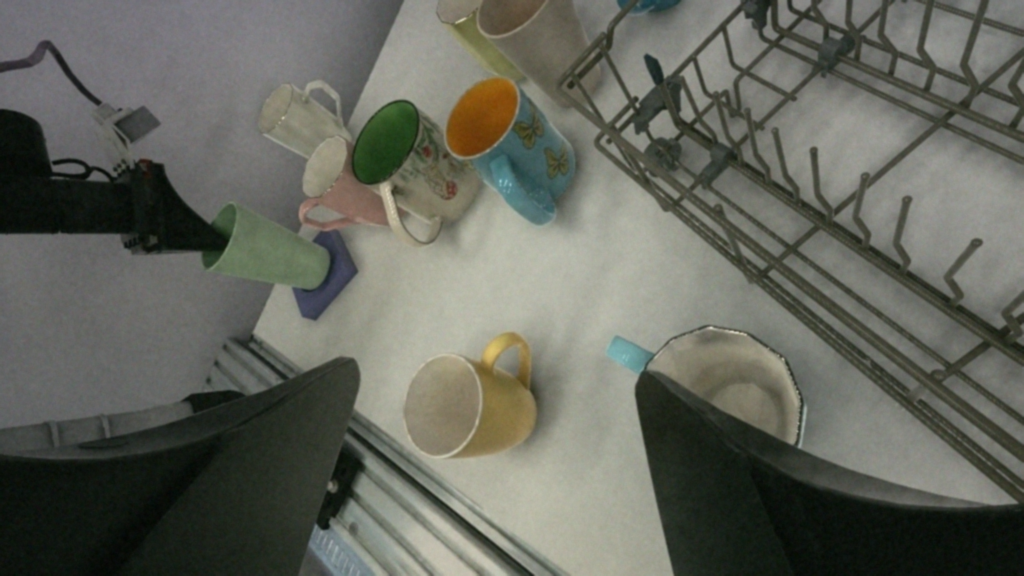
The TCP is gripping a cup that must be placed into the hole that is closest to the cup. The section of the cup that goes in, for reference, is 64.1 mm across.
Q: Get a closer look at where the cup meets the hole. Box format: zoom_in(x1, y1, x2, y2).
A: zoom_in(160, 150, 380, 370)
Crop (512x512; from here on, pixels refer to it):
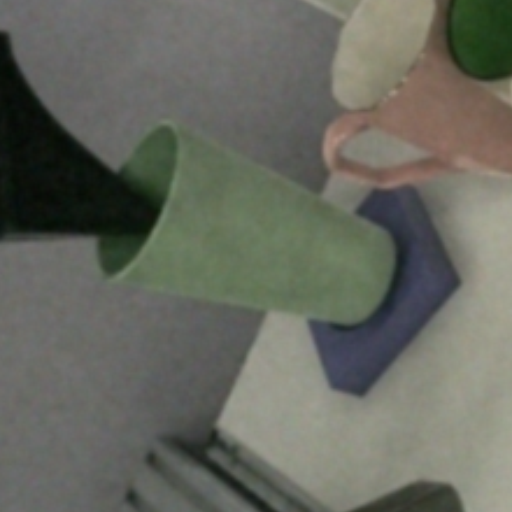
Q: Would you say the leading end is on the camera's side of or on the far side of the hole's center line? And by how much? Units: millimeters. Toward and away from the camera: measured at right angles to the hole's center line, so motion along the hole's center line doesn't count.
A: Hard to tell from this view: probably between 21 mm to the camera's side and 10 mm to the camera's side. I'd look again from closer, or from another side.
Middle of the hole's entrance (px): [358, 277]
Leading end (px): [367, 277]
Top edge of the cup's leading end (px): [385, 230]
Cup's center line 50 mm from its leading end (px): [286, 249]
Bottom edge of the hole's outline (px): [336, 330]
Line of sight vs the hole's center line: 59°
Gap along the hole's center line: 3 mm
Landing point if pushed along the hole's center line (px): [371, 279]
